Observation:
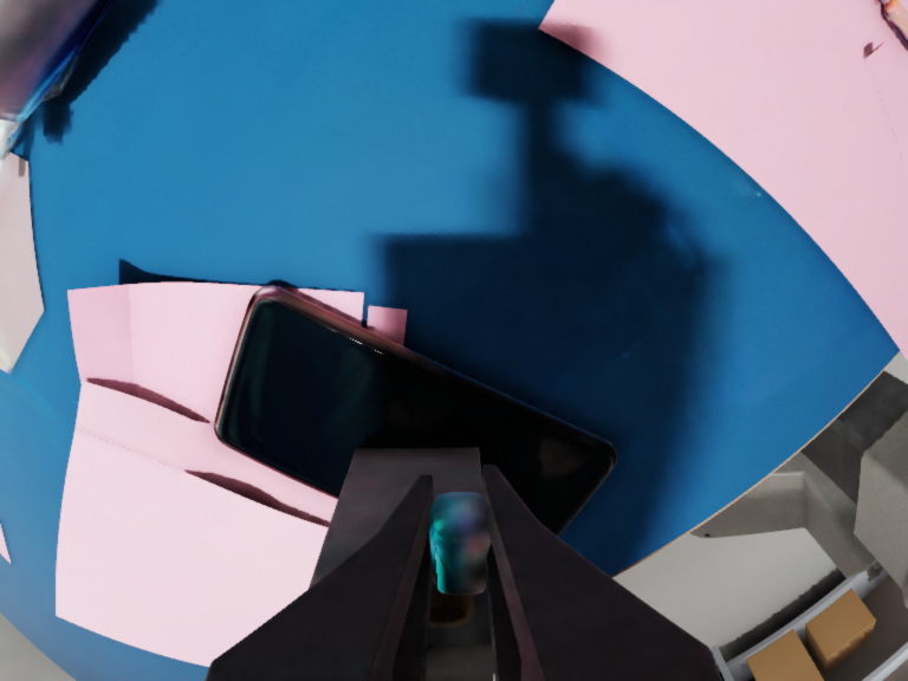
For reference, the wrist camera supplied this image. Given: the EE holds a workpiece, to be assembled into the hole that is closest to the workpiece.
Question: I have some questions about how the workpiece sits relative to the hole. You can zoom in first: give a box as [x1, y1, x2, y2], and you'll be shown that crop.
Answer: [360, 470, 540, 650]
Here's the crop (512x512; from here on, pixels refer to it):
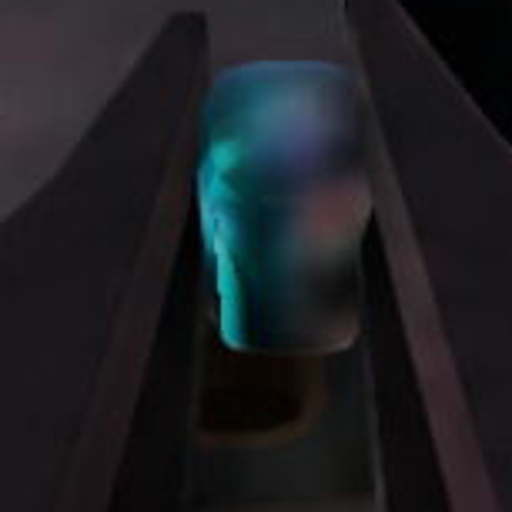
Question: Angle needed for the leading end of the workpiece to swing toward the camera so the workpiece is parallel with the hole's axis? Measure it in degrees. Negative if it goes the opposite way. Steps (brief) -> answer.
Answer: If it were straight, the workpiece would be seen about 39° from end-on
It's seen about 35° from end-on
Its back end leans 39 - 35 = 4° toward the camera, so its leading end points away from the camera
So: +4
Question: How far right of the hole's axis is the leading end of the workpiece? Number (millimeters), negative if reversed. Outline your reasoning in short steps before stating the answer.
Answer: Leading end at x=289, y=306, hole at x=225, y=361
Gap along the axis ≈ 2.2 mm
Pushed straight in, it lands at x=289, y=320
Its miss has a component of 65.8 px right
Scale that way ≈ 10.55 px/mm
Offset = 65.8 / 10.55 = 6.2 mm
So: +6.2
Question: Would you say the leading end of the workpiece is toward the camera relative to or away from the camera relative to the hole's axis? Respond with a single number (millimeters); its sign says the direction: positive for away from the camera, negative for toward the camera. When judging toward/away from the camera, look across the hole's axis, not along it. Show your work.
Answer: Leading end at x=289, y=306, hole at x=225, y=361
Gap along the axis ≈ 2.2 mm
Pushed straight in, it lands at x=289, y=320
Its miss has a component of 38.4 px away from the camera
Scale that way ≈ 7.94 px/mm
Offset = 38.4 / 7.94 = 4.8 mm
So: +4.8
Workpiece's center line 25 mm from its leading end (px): x=287, y=135
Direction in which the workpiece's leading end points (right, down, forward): [0.02, 0.92, 0.40]
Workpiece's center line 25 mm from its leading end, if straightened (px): x=284, y=119
